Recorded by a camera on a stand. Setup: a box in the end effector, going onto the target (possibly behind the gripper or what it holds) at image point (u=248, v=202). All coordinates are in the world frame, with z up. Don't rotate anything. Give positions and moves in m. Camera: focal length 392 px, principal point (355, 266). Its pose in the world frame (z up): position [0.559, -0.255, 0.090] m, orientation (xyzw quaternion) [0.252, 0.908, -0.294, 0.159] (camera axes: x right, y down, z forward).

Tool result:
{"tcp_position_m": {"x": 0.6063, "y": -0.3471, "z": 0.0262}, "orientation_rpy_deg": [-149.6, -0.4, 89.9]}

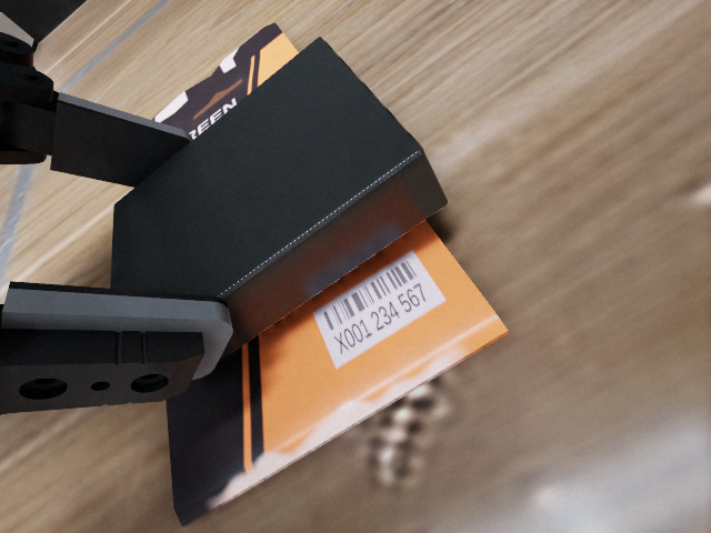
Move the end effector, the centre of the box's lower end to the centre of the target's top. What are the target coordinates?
{"x": 0.6145, "y": -0.3712, "z": 0.0194}
